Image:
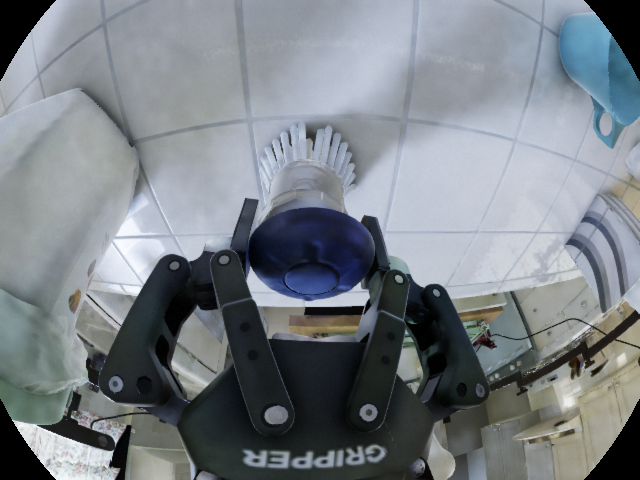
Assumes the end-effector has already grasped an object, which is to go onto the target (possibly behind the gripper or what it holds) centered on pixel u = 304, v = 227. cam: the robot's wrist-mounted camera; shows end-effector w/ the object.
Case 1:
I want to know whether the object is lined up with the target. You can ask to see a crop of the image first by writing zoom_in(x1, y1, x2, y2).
zoom_in(200, 100, 440, 340)
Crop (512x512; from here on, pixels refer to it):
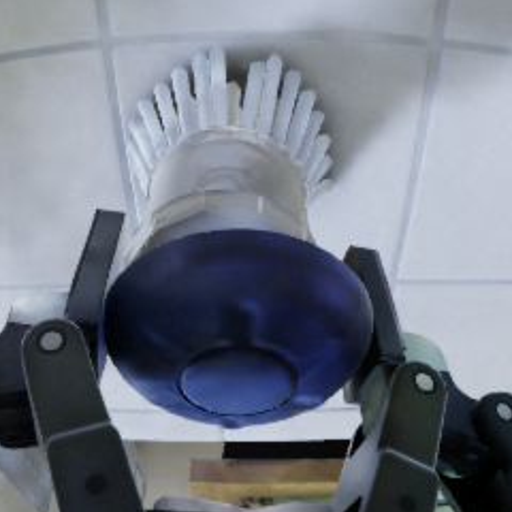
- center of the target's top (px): (223, 271)
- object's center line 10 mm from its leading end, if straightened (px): (236, 369)
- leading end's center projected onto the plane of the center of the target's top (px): (239, 249)
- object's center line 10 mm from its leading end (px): (237, 369)
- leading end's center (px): (237, 332)
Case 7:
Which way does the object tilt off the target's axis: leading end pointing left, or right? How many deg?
left, 1.0°
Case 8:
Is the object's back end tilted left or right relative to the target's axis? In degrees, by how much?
right, 1.0°
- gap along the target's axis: 29 mm
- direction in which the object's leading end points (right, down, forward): [-0.03, -0.71, 0.70]
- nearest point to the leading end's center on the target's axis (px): (219, 354)
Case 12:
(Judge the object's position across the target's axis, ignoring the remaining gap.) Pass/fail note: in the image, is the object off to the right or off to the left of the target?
Off to the right
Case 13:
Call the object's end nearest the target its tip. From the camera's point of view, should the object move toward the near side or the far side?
Toward the far side.
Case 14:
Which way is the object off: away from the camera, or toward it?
toward
